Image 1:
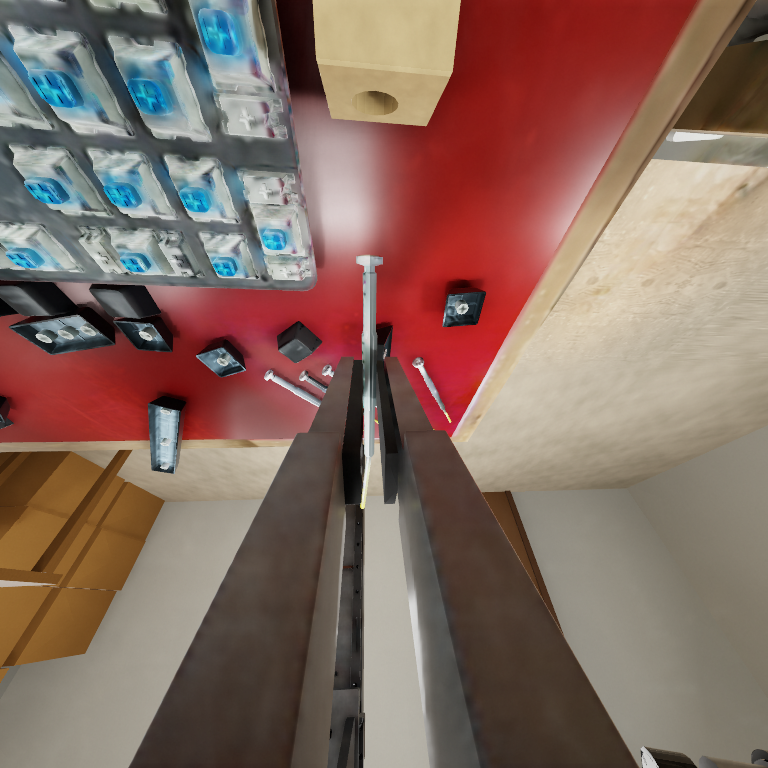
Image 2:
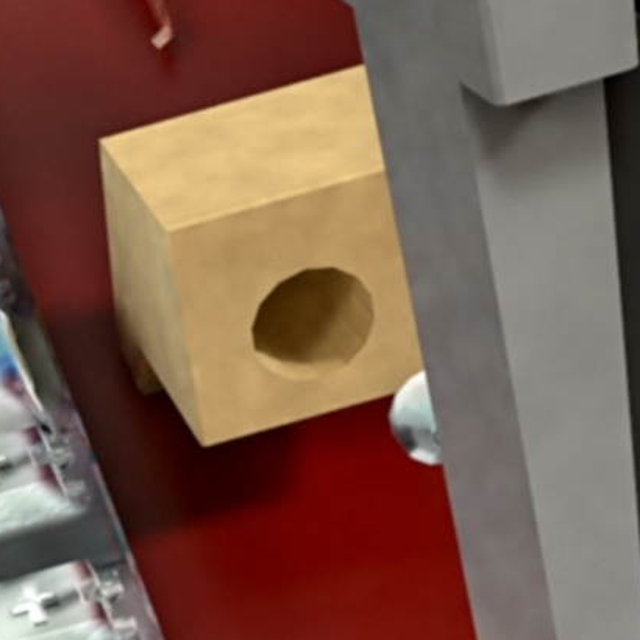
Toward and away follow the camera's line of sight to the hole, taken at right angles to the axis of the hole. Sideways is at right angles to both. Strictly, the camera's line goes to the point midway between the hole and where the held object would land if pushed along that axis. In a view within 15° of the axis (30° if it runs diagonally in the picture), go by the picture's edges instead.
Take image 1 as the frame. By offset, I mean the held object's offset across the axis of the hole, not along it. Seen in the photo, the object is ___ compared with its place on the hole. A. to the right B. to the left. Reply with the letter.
B
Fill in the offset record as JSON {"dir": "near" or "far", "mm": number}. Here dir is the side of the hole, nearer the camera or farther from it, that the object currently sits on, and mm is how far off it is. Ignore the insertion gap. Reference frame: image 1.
{"dir": "near", "mm": 9}
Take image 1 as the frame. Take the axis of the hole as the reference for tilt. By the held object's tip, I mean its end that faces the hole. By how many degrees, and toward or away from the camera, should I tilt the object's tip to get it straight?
3 degrees, toward the camera.
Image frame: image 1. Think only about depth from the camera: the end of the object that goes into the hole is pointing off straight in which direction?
Away from the camera
